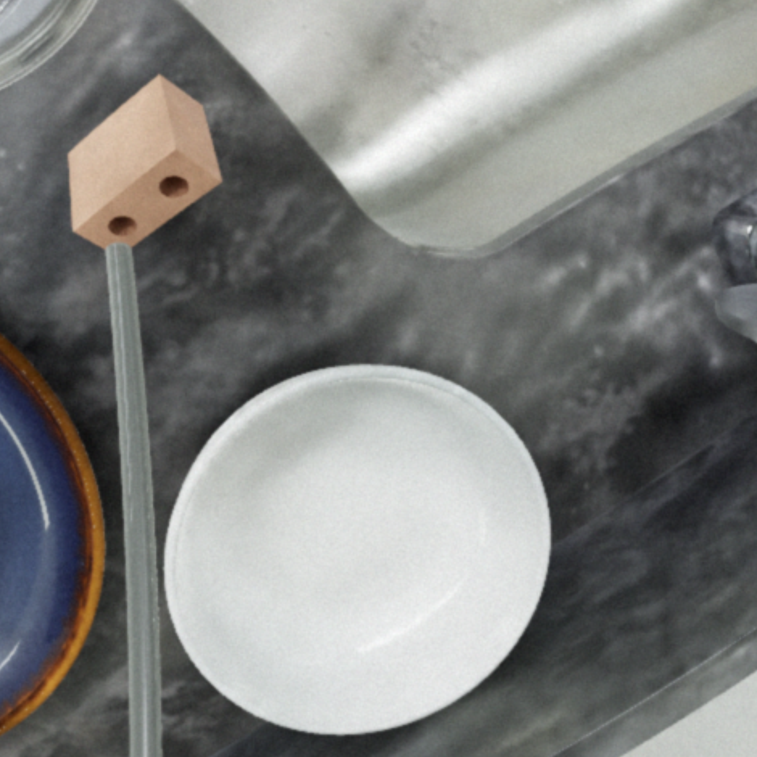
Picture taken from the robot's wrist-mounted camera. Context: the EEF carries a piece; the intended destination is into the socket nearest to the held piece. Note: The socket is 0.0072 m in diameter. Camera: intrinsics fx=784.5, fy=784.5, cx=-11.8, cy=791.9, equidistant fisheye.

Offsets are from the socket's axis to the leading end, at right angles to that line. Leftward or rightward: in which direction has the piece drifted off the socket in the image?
Leftward

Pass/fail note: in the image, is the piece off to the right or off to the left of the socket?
Off to the left

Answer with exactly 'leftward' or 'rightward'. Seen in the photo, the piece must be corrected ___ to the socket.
rightward

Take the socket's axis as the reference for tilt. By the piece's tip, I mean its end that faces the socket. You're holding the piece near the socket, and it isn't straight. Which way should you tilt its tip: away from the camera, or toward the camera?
away

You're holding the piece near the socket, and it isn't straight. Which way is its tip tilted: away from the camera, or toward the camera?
toward

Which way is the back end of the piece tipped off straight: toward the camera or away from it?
The back end is tipped away from the camera.

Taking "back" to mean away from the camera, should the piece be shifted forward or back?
forward
